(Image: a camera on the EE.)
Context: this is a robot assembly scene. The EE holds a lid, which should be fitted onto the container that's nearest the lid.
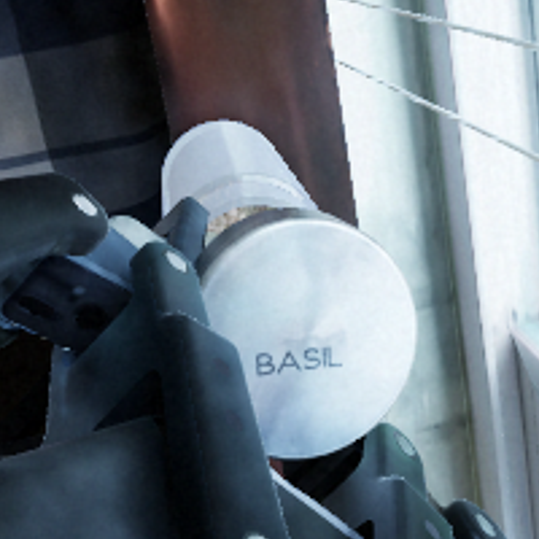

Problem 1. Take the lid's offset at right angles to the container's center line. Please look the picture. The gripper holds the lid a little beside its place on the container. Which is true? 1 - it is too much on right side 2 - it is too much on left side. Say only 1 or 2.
1
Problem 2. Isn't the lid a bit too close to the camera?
Yes
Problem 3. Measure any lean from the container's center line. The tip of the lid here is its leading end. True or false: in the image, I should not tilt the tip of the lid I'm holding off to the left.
True
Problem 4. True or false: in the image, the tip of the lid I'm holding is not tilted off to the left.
False
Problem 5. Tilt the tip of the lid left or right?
Right
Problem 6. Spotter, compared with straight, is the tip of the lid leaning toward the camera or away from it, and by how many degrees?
Away from the camera, 8°
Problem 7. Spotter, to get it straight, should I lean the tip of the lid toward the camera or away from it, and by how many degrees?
Toward the camera, 8°
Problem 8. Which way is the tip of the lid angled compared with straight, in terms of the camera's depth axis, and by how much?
Away from the camera, 8°
